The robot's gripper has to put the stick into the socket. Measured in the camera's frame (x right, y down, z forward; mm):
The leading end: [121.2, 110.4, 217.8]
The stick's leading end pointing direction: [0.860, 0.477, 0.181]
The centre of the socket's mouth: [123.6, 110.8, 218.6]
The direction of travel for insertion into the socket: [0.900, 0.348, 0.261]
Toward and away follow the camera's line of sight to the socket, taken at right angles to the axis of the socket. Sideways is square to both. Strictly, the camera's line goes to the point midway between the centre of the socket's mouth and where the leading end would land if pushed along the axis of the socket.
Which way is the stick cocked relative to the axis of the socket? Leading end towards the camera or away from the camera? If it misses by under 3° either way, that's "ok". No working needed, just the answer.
ok

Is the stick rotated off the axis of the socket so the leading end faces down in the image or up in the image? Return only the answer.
down

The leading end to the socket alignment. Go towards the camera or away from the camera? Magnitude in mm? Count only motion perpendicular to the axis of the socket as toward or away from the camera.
0.1 mm away
